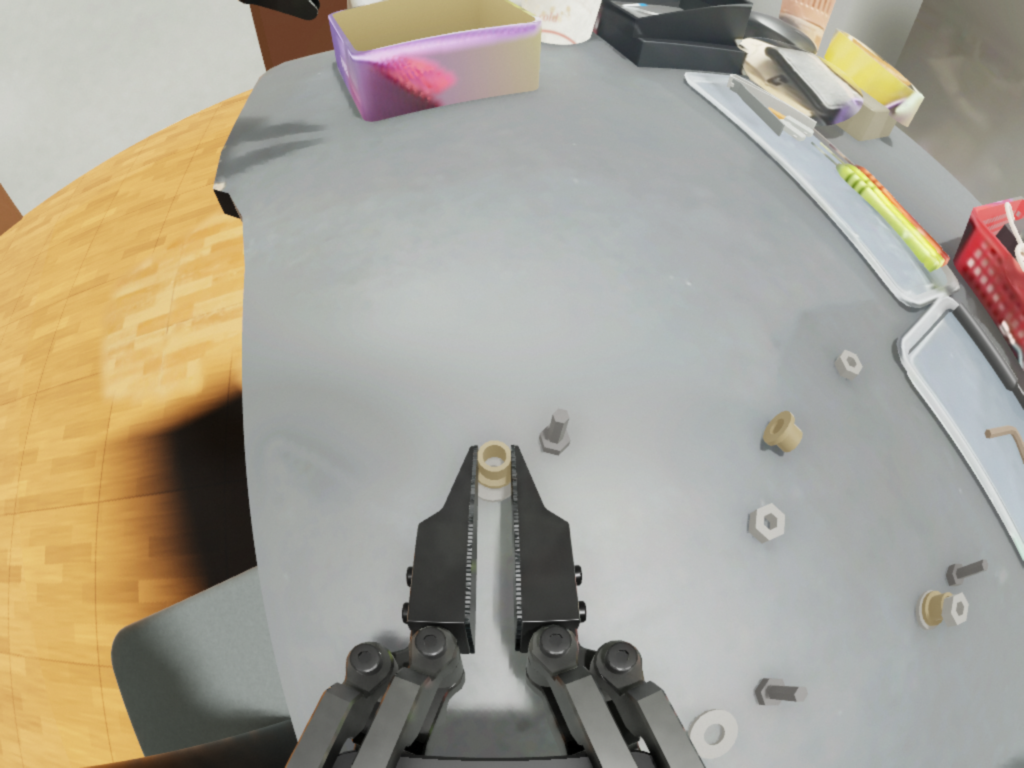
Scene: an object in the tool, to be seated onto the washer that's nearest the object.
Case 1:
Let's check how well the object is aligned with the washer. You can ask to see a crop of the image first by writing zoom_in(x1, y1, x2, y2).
zoom_in(430, 420, 530, 520)
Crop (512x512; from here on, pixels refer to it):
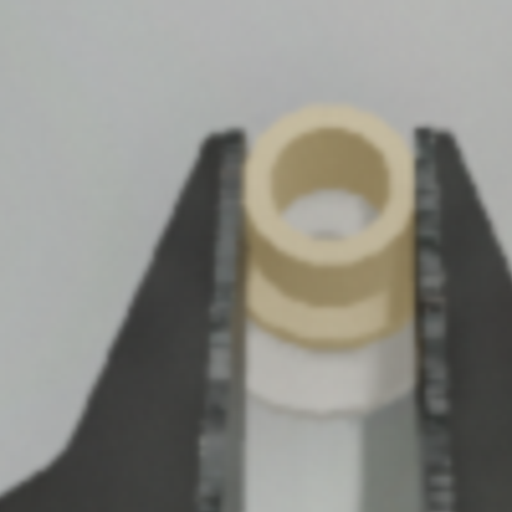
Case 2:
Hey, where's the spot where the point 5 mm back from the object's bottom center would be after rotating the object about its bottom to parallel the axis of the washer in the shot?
(331, 212)
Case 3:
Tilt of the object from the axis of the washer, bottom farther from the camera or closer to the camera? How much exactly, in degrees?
closer, 1.7 deg
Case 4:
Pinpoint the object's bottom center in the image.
(331, 242)
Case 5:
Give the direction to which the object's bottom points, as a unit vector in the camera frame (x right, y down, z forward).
[-0.03, 0.53, 0.85]
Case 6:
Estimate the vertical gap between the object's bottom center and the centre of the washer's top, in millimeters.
1 mm
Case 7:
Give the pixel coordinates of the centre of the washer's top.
(321, 285)
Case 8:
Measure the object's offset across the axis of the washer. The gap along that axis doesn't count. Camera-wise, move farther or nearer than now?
Nearer
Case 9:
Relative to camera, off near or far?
Far
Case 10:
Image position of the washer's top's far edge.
(321, 162)
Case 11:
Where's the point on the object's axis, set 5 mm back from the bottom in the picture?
(330, 210)
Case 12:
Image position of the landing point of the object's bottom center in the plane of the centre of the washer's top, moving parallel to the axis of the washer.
(331, 250)
